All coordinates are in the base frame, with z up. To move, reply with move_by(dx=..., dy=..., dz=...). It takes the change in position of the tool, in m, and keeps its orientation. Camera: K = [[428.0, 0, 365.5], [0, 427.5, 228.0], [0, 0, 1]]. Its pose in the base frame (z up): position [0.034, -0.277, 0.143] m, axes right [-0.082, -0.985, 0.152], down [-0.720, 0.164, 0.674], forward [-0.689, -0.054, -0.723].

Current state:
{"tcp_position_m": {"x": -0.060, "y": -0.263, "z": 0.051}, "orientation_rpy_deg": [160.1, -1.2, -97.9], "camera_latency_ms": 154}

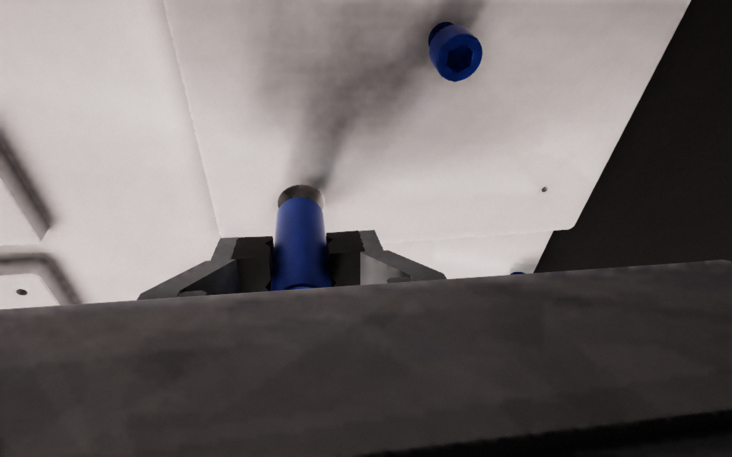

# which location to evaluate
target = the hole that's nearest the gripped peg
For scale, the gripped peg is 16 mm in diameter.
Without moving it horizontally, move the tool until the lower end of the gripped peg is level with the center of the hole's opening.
move_by(dx=0.000, dy=0.000, dz=-0.009)
